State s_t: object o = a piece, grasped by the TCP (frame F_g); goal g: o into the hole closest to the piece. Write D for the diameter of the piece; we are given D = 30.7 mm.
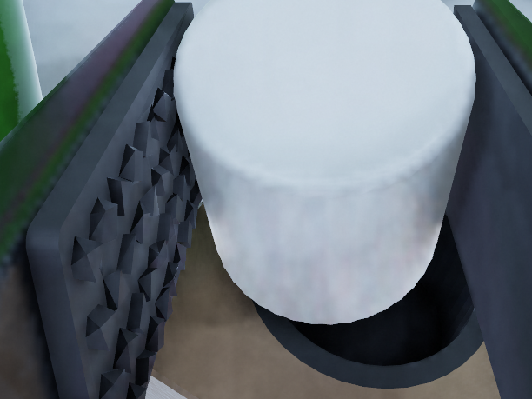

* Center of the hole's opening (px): [372, 263]
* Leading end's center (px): [325, 219]
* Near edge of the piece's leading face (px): [294, 323]
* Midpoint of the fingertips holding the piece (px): [322, 95]
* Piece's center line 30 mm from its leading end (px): [323, 82]
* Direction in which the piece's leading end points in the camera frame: [0.04, 0.55, 0.84]
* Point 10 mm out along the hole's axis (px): [385, 226]
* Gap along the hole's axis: 11.1 mm
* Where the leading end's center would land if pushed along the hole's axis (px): [315, 261]
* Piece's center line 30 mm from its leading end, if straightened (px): [362, 57]
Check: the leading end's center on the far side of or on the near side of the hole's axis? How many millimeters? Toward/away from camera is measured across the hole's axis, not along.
Near side, 2.6 mm
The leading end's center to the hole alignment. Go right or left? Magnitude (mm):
Right, 8.3 mm
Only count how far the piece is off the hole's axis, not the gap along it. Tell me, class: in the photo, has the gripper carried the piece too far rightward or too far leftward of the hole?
It has carried it too far leftward.
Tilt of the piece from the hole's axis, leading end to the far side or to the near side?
Far side
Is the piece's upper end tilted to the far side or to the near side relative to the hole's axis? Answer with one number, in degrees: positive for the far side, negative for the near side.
-9.0
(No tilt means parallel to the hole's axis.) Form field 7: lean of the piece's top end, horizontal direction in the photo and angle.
Left, 5.7°
